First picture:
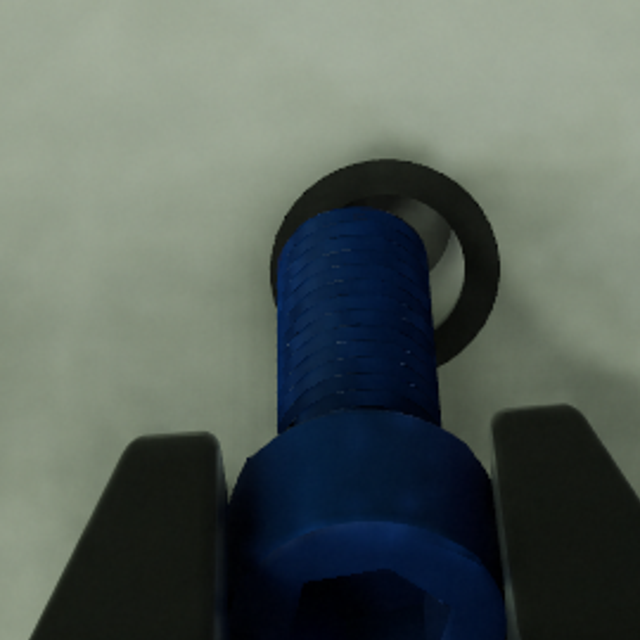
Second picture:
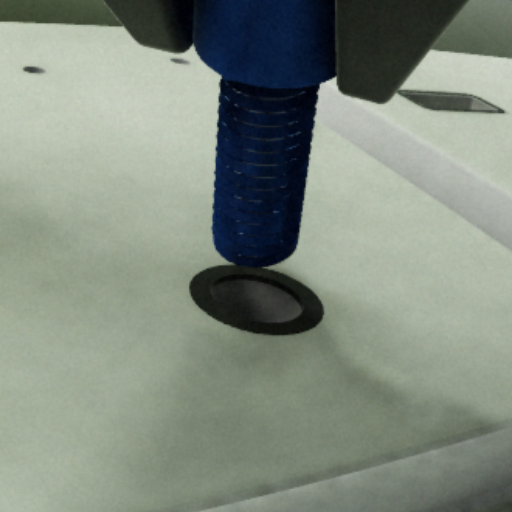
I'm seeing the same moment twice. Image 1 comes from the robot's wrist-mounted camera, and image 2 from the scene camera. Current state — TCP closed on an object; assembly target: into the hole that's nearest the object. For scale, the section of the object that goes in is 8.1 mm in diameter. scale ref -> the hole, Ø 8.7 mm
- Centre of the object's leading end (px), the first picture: (352, 262)
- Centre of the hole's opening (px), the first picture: (385, 271)
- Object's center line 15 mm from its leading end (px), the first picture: (360, 440)
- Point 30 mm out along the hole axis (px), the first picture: (416, 468)
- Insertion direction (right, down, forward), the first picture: [-0.04, -0.20, 0.98]
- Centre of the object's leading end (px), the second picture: (255, 238)
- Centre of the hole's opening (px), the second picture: (257, 297)
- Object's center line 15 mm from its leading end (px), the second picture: (267, 103)
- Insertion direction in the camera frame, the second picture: [-0.20, 0.89, 0.40]
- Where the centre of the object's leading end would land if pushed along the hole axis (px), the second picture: (245, 282)
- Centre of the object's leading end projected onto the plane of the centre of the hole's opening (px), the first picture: (349, 237)

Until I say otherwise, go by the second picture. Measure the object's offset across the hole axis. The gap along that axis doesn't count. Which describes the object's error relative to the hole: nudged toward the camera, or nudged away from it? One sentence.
It's nudged away from the camera.

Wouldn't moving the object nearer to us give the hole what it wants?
Yes

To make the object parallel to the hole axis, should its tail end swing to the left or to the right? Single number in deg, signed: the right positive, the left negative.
5

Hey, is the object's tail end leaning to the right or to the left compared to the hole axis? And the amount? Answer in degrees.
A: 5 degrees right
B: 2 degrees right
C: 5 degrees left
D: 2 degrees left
C

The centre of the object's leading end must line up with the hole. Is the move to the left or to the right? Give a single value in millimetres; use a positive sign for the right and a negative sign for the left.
1.4

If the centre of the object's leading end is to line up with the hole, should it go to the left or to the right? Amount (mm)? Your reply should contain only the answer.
1.4 mm right

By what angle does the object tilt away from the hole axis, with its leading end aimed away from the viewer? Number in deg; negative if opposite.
18

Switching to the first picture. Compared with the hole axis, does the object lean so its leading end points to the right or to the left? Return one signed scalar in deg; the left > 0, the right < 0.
-3

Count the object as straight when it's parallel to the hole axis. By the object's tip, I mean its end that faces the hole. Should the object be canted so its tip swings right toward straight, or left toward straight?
Left
